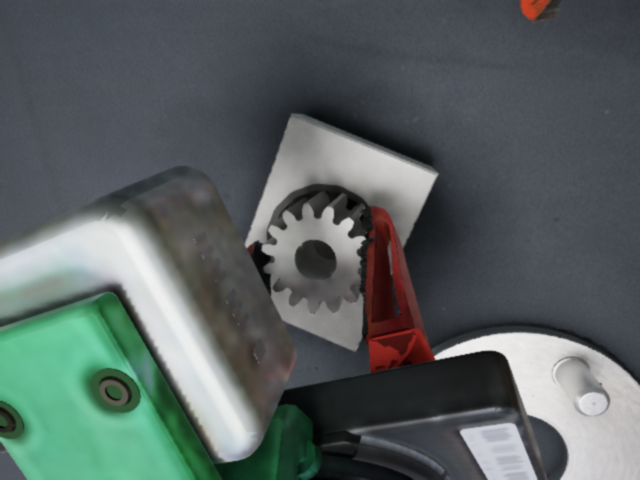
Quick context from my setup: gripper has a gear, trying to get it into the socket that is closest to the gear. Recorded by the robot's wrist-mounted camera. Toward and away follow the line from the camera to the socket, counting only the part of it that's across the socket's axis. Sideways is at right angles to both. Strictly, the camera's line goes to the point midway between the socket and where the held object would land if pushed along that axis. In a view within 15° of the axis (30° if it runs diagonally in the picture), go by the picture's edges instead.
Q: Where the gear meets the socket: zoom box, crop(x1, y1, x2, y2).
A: crop(190, 160, 410, 380)
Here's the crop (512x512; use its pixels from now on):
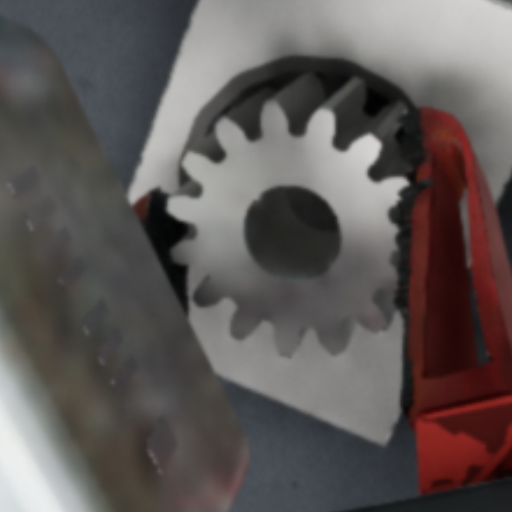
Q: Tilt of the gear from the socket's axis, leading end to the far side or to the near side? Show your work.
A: If it were straight, the gear would be seen about 16° from end-on
It's seen about 20° from end-on
Its tail end leans 20 - 16 = 4° to the far side, so its leading end points to the near side
Final answer: Near side
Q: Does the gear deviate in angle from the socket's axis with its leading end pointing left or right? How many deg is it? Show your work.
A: Leading end at (327, 190)
20 mm back along its center line: (300, 223)
If it were straight, that would be at (312, 221)
The difference has a component of 10.3 px left
At about 6.22 px/mm, that's 10.3 / 6.22 = 1.7 mm
Its tail end leans asin(1.7 / 20) = 5° that way, so its leading end points right
Final answer: 5° right
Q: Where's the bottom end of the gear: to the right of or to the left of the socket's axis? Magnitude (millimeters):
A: 2.6 mm right
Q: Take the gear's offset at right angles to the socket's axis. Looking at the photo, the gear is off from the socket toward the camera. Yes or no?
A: Yes
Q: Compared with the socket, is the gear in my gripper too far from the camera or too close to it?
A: It's too close to the camera.
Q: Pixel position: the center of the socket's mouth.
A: (310, 190)
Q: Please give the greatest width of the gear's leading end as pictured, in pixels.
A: 237
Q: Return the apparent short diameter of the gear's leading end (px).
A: 221
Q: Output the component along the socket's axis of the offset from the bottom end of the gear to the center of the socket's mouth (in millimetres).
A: 4.7
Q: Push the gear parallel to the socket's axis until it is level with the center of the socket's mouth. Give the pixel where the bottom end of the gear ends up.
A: (330, 184)
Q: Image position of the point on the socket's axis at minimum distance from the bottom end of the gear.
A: (307, 197)
